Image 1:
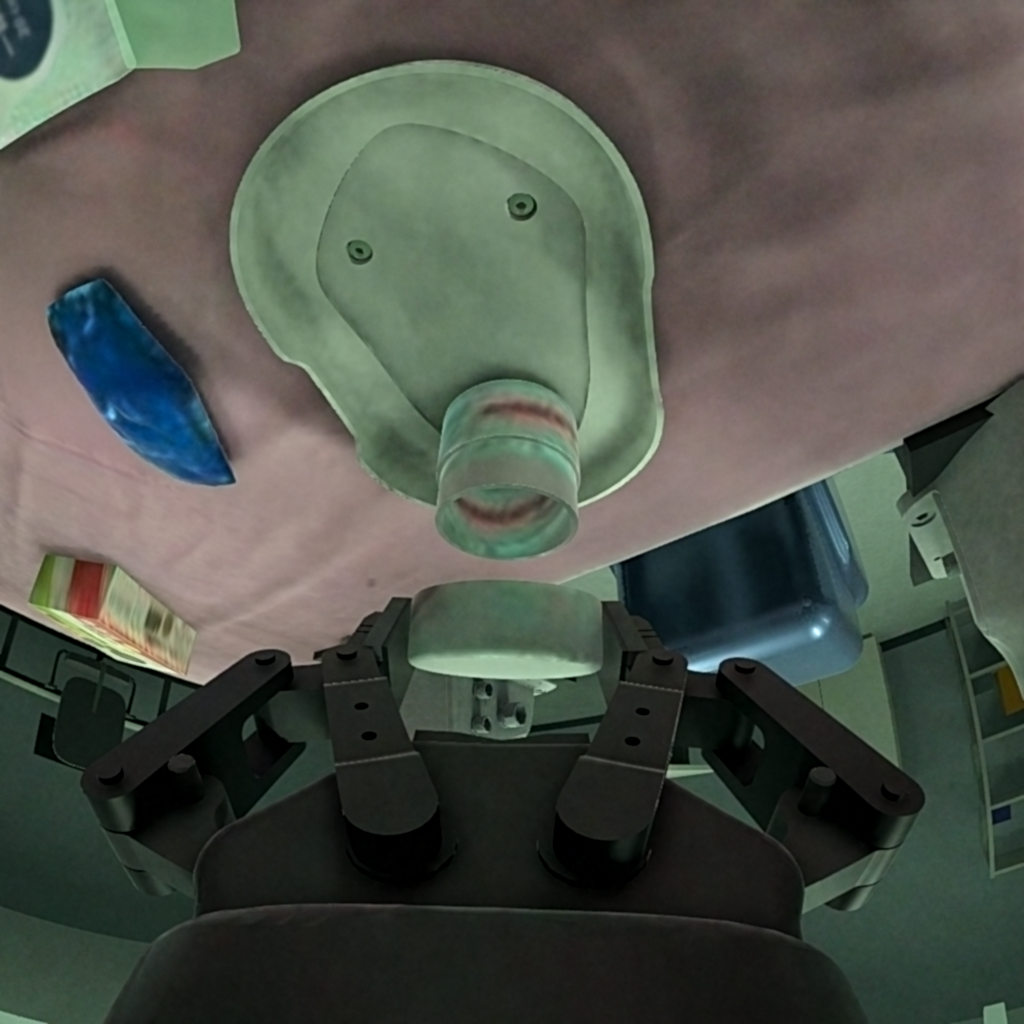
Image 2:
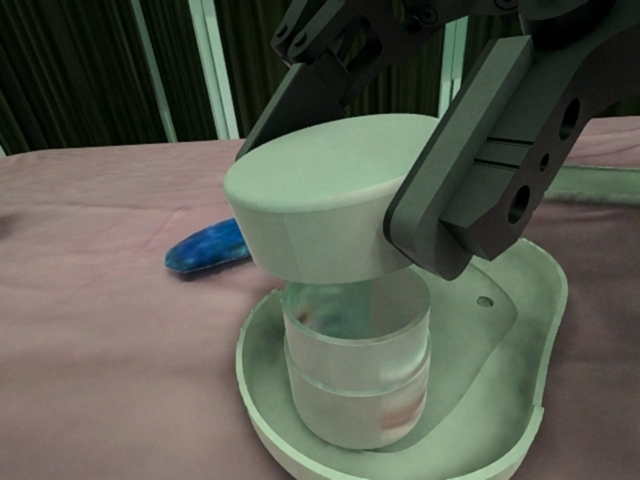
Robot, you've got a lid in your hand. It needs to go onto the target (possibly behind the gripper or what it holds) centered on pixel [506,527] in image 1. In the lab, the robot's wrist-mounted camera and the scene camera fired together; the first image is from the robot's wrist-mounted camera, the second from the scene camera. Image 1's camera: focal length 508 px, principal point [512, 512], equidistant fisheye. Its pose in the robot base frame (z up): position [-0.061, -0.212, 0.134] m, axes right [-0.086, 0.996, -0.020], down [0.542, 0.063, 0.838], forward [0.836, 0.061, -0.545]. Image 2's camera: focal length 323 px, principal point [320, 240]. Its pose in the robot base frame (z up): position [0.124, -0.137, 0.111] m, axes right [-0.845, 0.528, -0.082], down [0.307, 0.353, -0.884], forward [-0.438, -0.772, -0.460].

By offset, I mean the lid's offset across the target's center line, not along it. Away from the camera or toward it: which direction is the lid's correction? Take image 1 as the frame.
Toward the camera.
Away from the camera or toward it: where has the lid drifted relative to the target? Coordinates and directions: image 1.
Away from it
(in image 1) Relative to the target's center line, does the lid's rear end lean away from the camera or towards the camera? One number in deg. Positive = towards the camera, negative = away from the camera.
-9
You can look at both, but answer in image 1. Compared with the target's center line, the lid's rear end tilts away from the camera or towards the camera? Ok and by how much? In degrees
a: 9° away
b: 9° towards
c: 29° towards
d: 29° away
a
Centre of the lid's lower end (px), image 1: [506, 605]
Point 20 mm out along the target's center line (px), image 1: [504, 585]
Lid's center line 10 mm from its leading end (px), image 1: [505, 639]
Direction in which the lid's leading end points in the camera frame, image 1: [0.03, -0.91, 0.41]
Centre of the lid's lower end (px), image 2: [347, 216]
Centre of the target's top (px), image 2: [353, 290]
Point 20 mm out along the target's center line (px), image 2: [351, 232]
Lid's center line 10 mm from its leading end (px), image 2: [340, 182]
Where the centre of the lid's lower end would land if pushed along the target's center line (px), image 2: [350, 293]
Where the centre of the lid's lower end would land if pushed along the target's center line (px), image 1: [508, 530]
